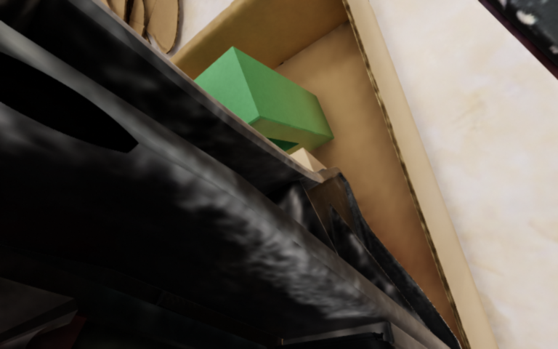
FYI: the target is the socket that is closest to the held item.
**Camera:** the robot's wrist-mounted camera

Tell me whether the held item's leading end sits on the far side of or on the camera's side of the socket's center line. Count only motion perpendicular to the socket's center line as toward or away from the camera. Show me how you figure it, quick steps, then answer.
Leading end at (290, 173), socket at (256, 156)
Gap along the axis ≈ 16.0 mm
Pushed straight in, it lands at (279, 144)
Its miss has a component of 2.3 px towards the camera
Scale that way ≈ 0.55 px/mm
Offset = 2.3 / 0.55 = 4.2 mm
=> Camera's side
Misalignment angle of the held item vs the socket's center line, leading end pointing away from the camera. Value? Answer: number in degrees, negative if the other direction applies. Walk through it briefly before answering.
If it were straight, the held item would be seen about 80° from end-on
It's seen about 62° from end-on
Its back end leans 80 - 62 = 18° towards the camera, so its leading end points away from the camera
=> 18
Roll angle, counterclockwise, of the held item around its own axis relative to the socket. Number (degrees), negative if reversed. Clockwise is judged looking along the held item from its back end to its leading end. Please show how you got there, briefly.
Across its leading end, its midline runs from (266, 187) to (316, 158)
Matched to the socket, that would run from (268, 188) to (315, 157)
So it's rolled about 7° clockwise
=> -7
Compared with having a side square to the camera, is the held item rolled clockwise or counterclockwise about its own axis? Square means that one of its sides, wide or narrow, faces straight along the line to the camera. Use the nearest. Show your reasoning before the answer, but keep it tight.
Across its leading end, its midline runs from (266, 187) to (316, 158)
Square to the camera, that would run from (262, 184) to (319, 163)
So it's rolled about 20° counterclockwise
=> Counterclockwise
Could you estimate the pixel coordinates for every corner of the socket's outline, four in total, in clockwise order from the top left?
(207, 170), (262, 136), (299, 143), (251, 169)
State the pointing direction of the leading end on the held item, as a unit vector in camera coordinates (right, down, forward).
[-0.28, -0.83, 0.49]
